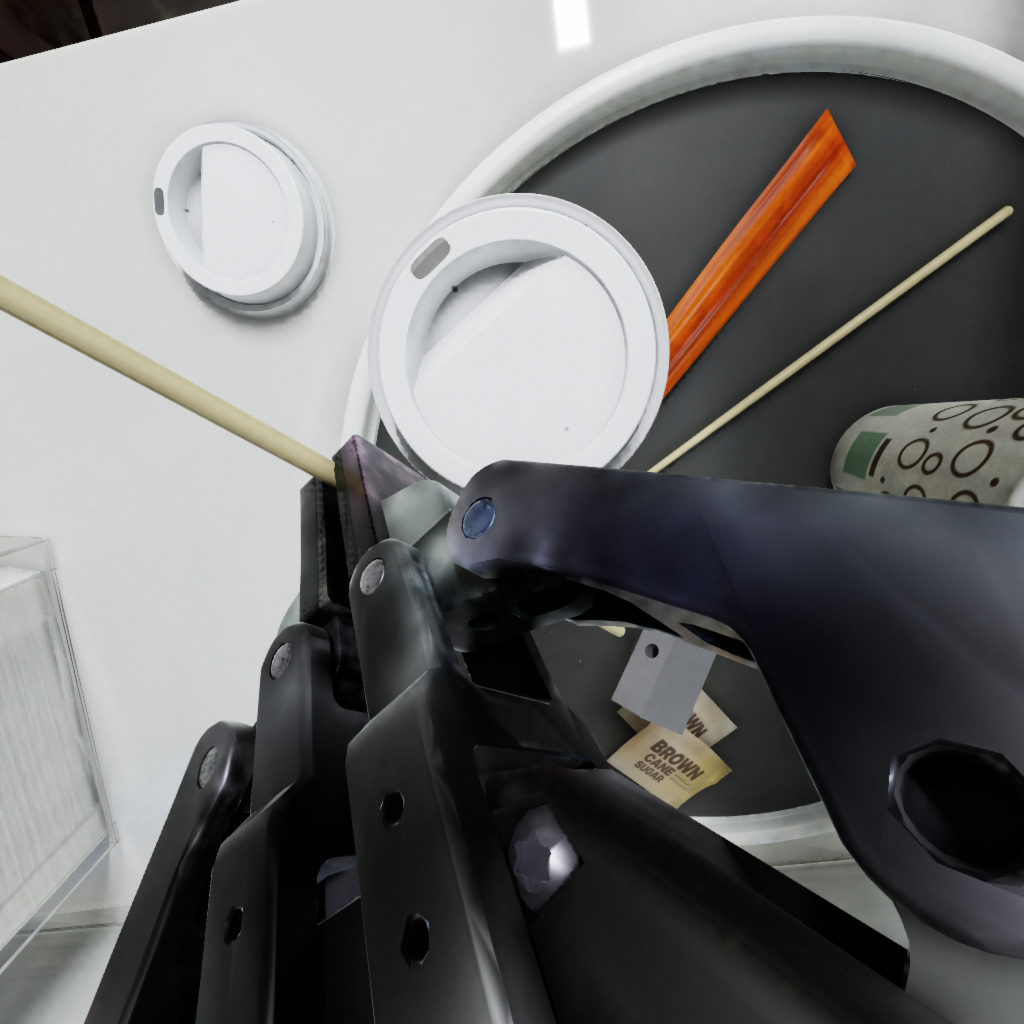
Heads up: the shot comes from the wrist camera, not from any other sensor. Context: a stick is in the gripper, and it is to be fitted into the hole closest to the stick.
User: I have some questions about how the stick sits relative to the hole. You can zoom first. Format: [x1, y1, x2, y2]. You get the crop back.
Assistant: [600, 590, 700, 690]
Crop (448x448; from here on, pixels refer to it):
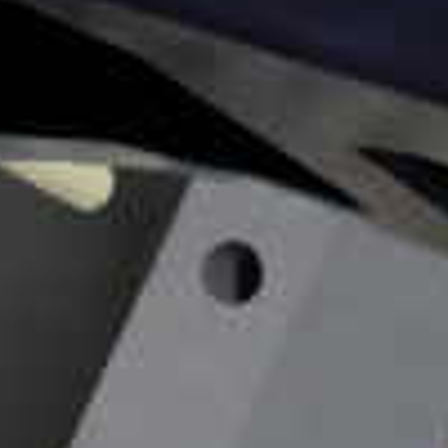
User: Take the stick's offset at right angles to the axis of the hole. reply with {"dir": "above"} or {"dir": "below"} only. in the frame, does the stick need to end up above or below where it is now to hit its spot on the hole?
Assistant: {"dir": "below"}
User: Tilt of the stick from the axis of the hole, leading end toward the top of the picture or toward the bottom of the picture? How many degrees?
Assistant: Hard to tell from this view: probably between 42° up and 2° down. I'd look again from closer, or from another side.
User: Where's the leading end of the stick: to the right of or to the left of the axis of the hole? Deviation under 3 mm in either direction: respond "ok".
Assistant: Left
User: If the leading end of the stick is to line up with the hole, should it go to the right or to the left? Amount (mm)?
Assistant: 4 mm right
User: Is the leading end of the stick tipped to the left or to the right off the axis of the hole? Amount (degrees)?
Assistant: Unclear from this view: somewhere between 18° left and 26° right. A closer look or another angle would help.
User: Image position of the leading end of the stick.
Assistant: (91, 184)
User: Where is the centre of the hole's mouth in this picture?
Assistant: (232, 273)
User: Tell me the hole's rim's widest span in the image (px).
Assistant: 66
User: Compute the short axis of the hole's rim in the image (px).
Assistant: 62
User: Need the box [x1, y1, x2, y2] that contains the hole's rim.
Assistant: [201, 240, 263, 306]
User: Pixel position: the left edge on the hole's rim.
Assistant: (201, 279)
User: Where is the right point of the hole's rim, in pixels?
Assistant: (263, 266)
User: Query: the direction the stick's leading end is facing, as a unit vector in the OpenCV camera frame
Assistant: [0.59, 0.41, 0.69]
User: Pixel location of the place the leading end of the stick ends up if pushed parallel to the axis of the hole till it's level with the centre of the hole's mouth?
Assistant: (188, 249)
